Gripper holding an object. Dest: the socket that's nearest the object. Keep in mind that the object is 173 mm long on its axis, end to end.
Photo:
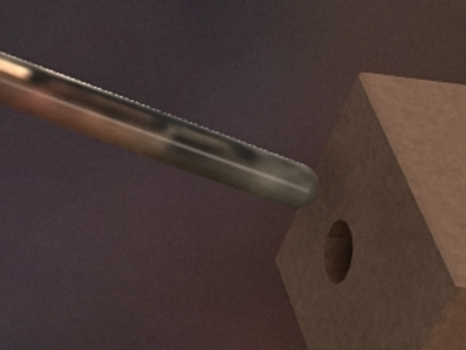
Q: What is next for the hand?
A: Tilt the object's rear end 13 deg down in the image, pivoting on its leading end. Shift the object 9.5 mm down in the image and 6.6 mm away from the camera. Then push it straight in.
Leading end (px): [310, 191]
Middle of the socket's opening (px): [338, 251]
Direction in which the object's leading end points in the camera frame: [0.88, 0.31, 0.37]
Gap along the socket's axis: 9.3 mm
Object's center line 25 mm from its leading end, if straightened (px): [167, 177]
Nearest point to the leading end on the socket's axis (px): [288, 247]
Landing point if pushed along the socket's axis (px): [360, 196]
